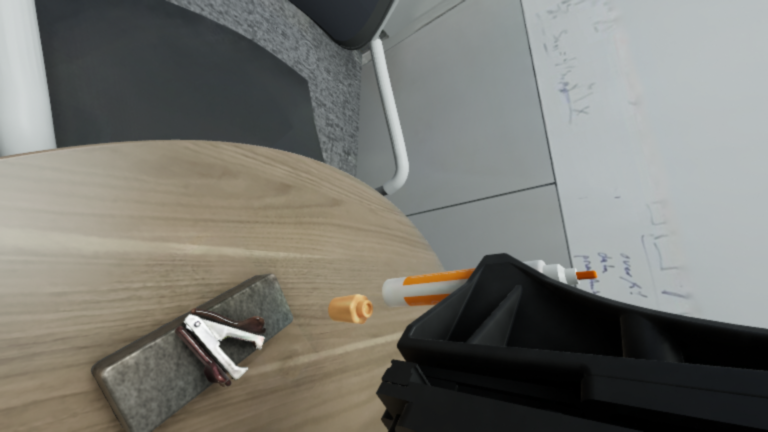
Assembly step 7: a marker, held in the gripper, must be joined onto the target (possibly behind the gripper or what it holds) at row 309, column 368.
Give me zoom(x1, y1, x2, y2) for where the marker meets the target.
zoom(350, 240, 450, 340)
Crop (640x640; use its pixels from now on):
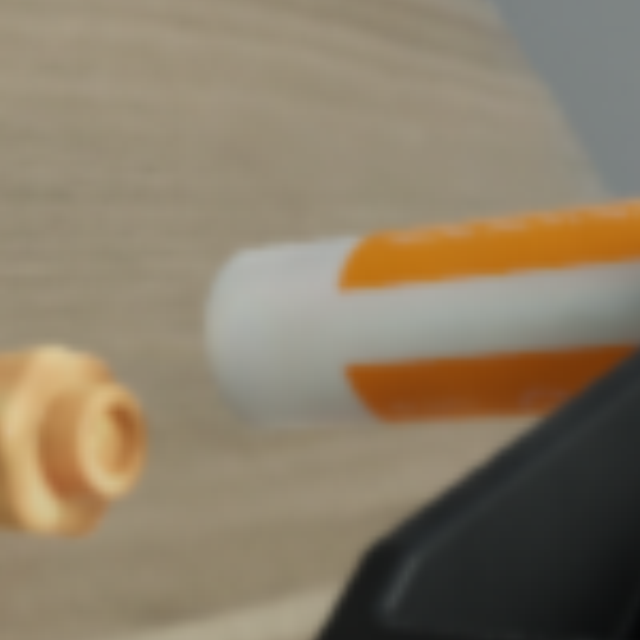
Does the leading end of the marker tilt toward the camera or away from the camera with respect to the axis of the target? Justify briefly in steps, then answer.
Leading end at (258, 339)
30 mm back along its center line: (513, 316)
If it were straight, that would be at (522, 327)
The difference has a component of 7.7 px toward the camera
At about 5.37 px/mm, that's 7.7 / 5.37 = 1.4 mm
Its back end leans asin(1.4 / 30) = 3° that way, so its leading end points away from the camera
Answer: away
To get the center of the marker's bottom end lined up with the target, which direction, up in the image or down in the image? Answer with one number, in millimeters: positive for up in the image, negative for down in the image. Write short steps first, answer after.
Leading end at (258, 339), target at (116, 442)
Gap along the axis ≈ 11.8 mm
Pushed straight on, it lands at (167, 343)
Its miss has a component of 97.6 px up in the image
Scale that way ≈ 10.21 px/mm
Offset = 97.6 / 10.21 = 9.6 mm
Answer: -9.6
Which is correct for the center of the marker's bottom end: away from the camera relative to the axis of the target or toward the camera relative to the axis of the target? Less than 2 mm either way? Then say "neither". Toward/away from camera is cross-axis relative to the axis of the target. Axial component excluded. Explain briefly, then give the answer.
Leading end at (258, 339), target at (116, 442)
Gap along the axis ≈ 11.8 mm
Pushed straight on, it lands at (167, 343)
Its miss has a component of 52.6 px away from the camera
Scale that way ≈ 6.29 px/mm
Offset = 52.6 / 6.29 = 8.4 mm
Answer: away
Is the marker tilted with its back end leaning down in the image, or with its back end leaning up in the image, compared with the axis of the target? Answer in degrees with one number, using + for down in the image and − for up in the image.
-2
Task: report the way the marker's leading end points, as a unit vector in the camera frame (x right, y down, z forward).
[-0.76, 0.23, 0.61]
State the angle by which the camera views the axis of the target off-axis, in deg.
49°
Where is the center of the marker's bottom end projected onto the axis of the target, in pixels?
(209, 441)
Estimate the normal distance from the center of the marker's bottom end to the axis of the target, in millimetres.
12.7 mm
